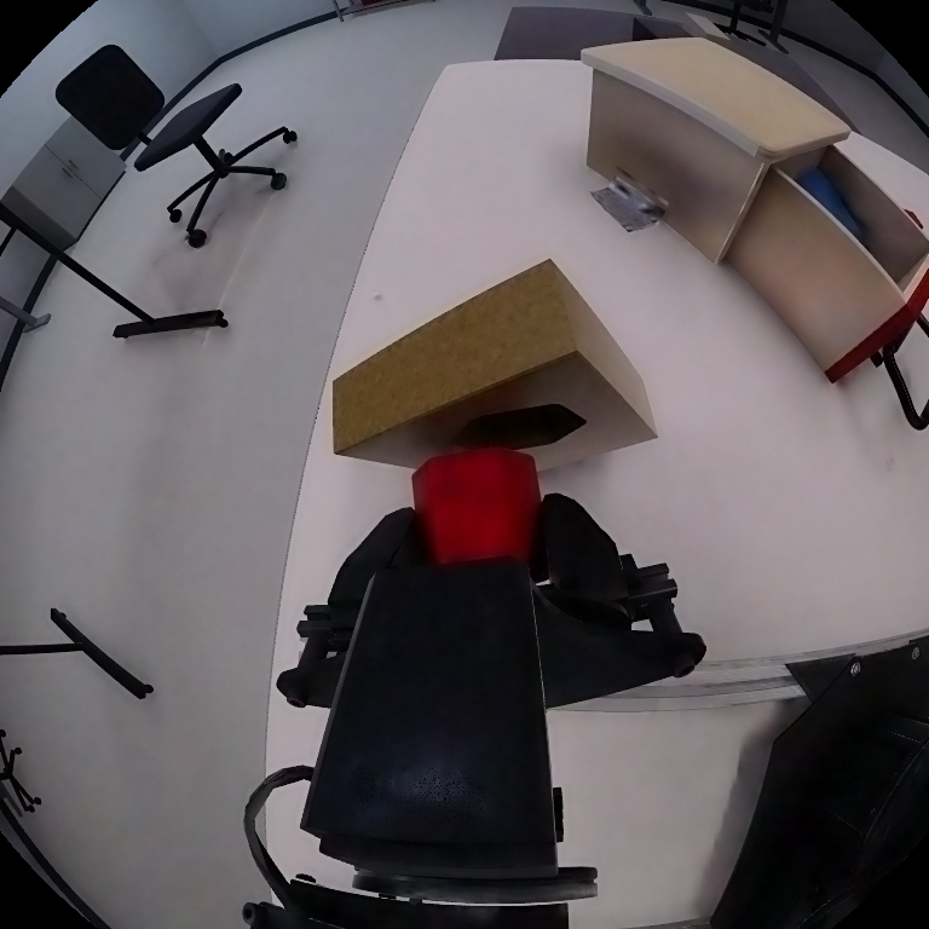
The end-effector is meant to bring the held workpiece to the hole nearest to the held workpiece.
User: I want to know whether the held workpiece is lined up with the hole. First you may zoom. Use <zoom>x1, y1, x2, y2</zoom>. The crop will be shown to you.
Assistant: <zoom>310, 320, 650, 660</zoom>
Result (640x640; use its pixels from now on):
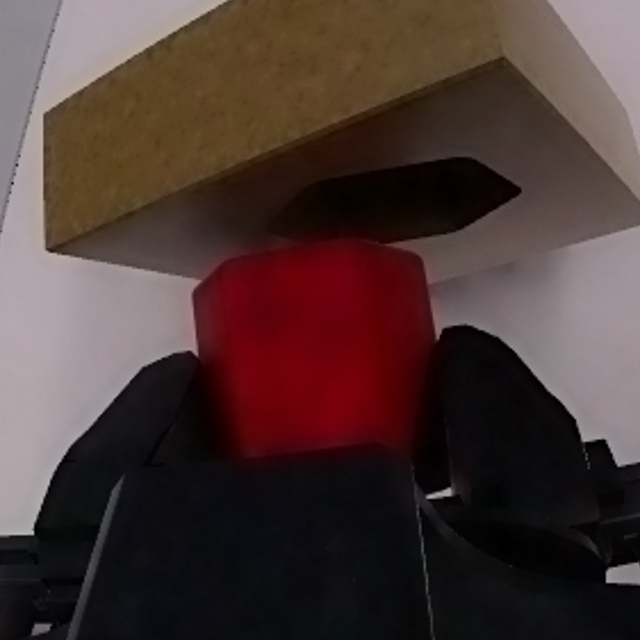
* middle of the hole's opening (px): [394, 210]
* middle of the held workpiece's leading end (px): [305, 269]
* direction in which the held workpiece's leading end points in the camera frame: [-0.13, -0.97, 0.22]
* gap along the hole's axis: 6.5 mm
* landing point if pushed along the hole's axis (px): [301, 235]
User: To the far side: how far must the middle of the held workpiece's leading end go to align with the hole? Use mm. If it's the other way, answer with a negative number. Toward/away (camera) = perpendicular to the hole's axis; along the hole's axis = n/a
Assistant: -6.3
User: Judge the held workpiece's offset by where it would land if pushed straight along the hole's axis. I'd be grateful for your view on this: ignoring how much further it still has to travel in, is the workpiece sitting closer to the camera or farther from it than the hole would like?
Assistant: farther
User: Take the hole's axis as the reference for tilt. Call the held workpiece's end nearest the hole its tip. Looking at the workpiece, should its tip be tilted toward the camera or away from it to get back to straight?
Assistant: away
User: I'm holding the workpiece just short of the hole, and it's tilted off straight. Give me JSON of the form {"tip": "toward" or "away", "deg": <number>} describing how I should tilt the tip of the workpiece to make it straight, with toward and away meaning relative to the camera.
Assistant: {"tip": "away", "deg": 2}
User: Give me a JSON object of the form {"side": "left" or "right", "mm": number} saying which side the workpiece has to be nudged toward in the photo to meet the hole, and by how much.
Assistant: {"side": "right", "mm": 17.1}
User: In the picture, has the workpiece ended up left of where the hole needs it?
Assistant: Yes
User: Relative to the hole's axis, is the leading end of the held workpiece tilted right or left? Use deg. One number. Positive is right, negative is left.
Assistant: 0
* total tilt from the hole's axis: 2°
